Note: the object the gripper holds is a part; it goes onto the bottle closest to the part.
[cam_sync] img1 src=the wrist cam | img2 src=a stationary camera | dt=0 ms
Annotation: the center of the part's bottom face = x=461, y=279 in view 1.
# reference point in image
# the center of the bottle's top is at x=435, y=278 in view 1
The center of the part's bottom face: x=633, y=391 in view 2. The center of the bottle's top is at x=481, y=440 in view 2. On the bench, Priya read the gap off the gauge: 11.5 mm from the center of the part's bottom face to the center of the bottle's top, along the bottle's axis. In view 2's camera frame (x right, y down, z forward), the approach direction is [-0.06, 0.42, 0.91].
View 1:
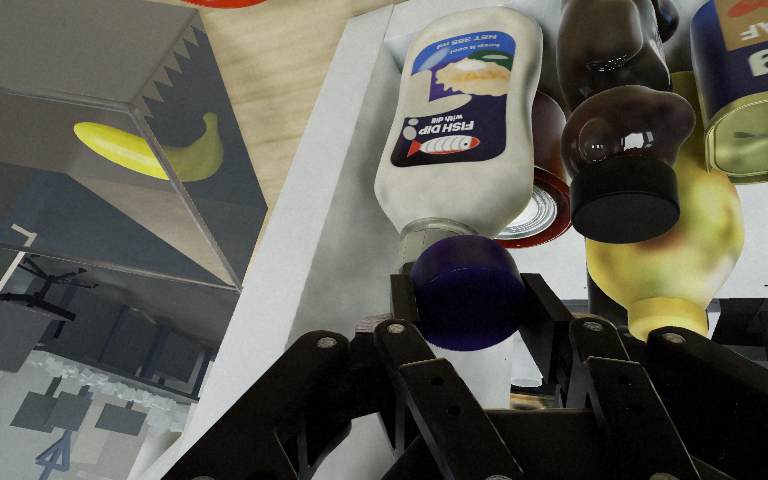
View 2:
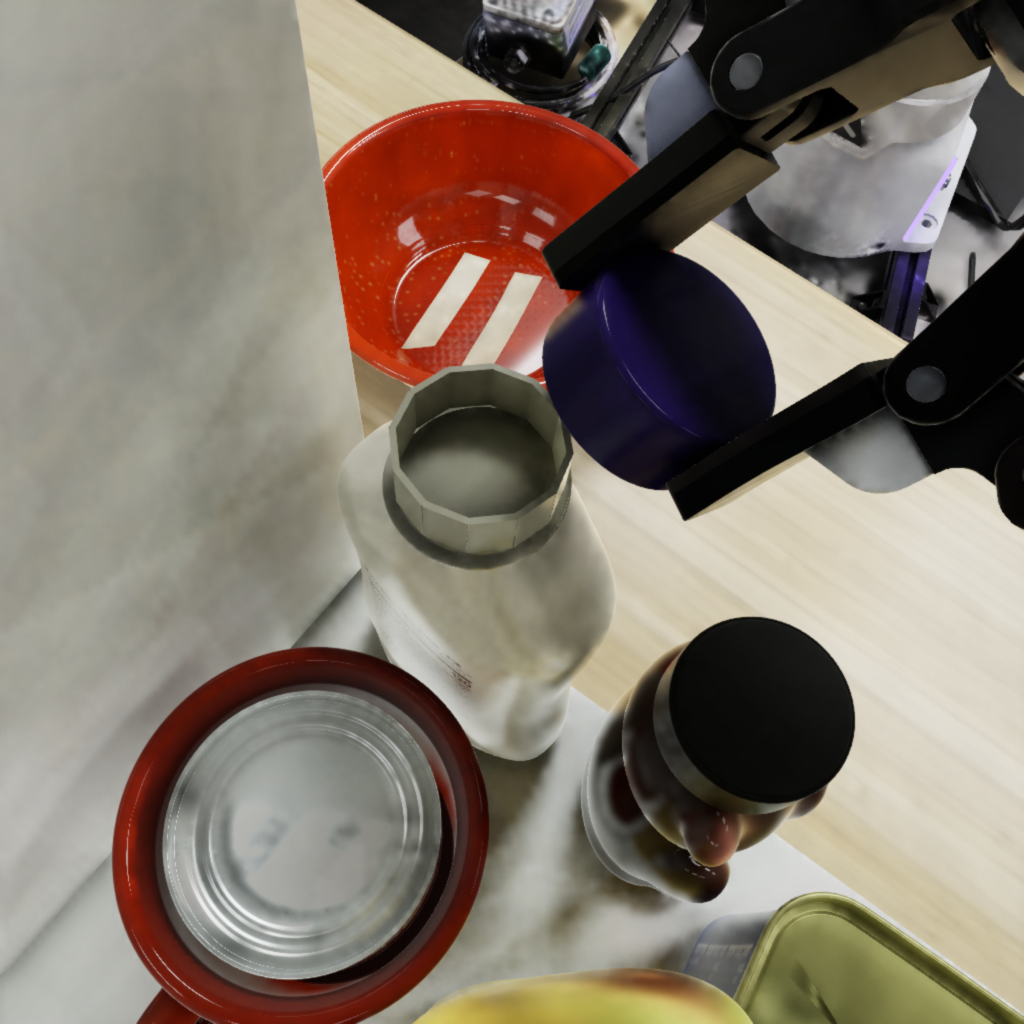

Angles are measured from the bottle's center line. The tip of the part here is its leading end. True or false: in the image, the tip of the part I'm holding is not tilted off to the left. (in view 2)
False
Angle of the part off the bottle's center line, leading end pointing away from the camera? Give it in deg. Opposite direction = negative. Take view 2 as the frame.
-7
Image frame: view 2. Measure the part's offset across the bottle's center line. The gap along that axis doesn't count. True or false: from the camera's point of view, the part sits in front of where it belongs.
False
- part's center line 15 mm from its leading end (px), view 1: x=468, y=307
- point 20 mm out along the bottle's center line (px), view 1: x=428, y=321
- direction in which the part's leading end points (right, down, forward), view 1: [-0.02, -0.58, 0.81]
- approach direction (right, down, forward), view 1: [0.19, -0.85, 0.49]
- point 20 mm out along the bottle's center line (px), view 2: x=484, y=384
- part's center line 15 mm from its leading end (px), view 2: x=684, y=350
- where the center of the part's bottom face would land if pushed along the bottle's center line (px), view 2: x=622, y=422
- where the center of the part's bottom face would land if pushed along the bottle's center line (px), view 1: x=465, y=252
